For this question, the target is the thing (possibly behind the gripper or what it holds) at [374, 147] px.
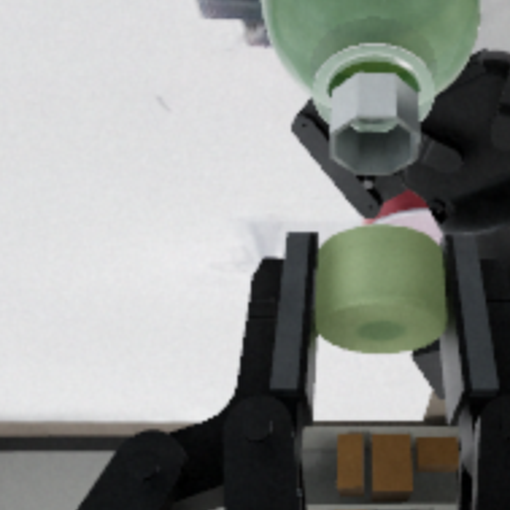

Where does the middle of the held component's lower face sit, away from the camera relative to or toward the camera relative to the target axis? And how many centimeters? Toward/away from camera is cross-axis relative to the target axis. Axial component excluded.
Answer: 0.7 cm away

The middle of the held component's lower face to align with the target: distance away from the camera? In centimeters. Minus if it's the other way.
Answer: -0.7

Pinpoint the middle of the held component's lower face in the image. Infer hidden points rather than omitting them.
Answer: (379, 259)

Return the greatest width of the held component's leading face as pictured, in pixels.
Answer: 126

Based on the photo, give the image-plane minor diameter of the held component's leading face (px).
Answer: 64

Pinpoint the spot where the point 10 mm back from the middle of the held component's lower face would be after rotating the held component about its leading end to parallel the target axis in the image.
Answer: (380, 297)

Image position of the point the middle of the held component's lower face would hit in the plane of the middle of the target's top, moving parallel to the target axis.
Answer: (378, 164)
